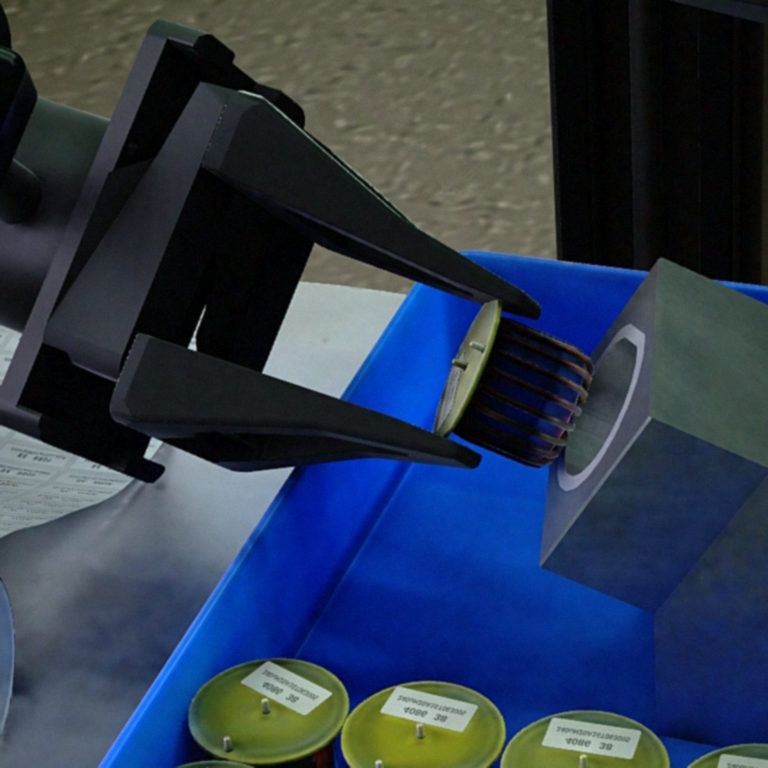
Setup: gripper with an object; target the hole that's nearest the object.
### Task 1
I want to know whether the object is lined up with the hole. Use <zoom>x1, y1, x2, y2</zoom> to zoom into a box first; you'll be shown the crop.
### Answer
<zoom>390, 250, 720, 580</zoom>
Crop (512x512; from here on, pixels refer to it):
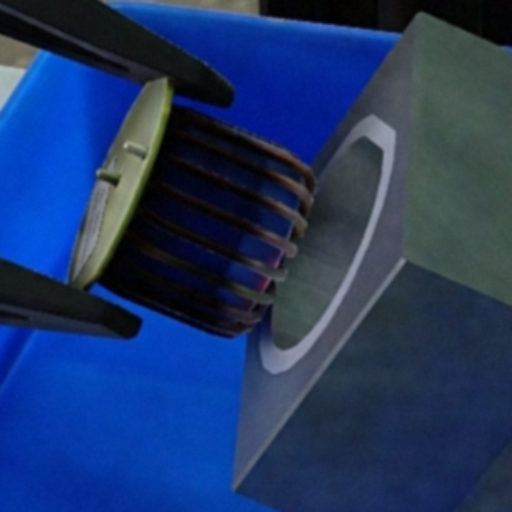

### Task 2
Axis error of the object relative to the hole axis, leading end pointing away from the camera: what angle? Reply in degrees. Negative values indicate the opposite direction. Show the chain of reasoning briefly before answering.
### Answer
Leading end at (280,250)
20 mm back along its center line: (156,199)
If it were straight, that would be at (159,198)
The difference has a component of 1.7 px farther from the camera
At about 1.56 px/mm, that's 1.7 / 1.56 = 1.1 mm
Its back end leans asin(1.1 / 20) = 3° that way, so its leading end points closer to the camera
So: -3

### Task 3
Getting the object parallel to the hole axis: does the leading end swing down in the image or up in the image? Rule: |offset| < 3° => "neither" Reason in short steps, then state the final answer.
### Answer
Leading end at (280,250)
20 mm back along its center line: (156,199)
If it were straight, that would be at (159,198)
The difference has a component of 1.9 px down in the image
At about 6.83 px/mm, that's 1.9 / 6.83 = 0.3 mm
Its back end leans asin(0.3 / 20) = 1° that way, so its leading end points up in the image
So: neither

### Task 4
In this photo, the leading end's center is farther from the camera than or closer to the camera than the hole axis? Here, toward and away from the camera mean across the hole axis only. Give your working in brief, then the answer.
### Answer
Leading end at (280,250), hole at (326,239)
Gap along the axis ≈ 2.1 mm
Pushed straight in, it lands at (293,255)
Its miss has a component of 23.6 px farther from the camera
Scale that way ≈ 1.85 px/mm
Offset = 23.6 / 1.85 = 12.8 mm
So: farther

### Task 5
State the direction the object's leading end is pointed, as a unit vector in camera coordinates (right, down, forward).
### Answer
[0.92, 0.38, 0.14]

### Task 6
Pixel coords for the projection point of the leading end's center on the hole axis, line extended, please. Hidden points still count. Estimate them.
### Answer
(313,233)
